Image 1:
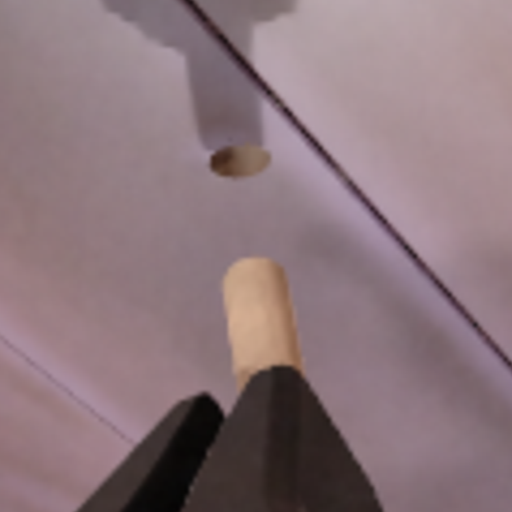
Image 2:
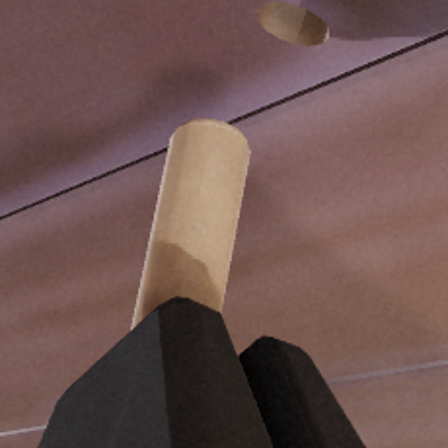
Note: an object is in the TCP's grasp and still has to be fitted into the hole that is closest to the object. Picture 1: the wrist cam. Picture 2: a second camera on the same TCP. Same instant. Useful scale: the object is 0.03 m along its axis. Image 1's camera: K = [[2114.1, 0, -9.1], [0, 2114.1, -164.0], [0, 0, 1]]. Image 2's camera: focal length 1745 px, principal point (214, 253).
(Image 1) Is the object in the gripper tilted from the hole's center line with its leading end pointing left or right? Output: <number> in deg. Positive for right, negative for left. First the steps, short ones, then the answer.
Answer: Leading end at (254, 274)
10 mm back along its center line: (269, 369)
If it were straight, that would be at (266, 380)
The difference has a component of 4.0 px right
At about 12.18 px/mm, that's 4.0 / 12.18 = 0.3 mm
Its tail end leans asin(0.3 / 10) = 2° that way, so its leading end points left
Final answer: -2
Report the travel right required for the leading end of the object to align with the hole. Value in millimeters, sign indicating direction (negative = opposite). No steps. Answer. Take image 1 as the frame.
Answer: 0.0
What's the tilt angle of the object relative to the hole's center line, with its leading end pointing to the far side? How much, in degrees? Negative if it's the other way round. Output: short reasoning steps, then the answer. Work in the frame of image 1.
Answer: If it were straight, the object would be seen about 60° from end-on
It's seen about 51° from end-on
Its tail end leans 60 - 51 = 9° to the near side, so its leading end points to the far side
Final answer: 9
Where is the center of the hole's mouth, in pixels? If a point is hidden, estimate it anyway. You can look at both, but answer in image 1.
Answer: (240, 161)
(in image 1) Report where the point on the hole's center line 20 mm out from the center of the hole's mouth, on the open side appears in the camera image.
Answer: (265, 369)
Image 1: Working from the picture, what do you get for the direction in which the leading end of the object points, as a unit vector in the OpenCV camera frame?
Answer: [-0.03, -0.62, 0.79]
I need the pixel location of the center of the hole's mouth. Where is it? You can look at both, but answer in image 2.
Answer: (292, 24)
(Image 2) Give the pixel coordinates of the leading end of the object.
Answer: (212, 135)
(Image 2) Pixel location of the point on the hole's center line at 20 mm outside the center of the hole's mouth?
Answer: (202, 273)
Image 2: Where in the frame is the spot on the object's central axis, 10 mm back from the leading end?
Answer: (187, 262)
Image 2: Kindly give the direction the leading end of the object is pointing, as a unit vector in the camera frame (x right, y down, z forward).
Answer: [0.17, -0.89, 0.43]
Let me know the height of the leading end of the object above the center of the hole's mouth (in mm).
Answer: 9.2
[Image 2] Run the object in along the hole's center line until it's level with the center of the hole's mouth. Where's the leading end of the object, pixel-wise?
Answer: (252, 27)
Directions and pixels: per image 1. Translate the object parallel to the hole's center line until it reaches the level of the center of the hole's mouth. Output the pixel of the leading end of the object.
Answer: (243, 183)
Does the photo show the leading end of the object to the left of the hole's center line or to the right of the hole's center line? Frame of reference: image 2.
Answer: Left
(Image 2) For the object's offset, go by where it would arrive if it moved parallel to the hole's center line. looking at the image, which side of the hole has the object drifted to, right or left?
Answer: left
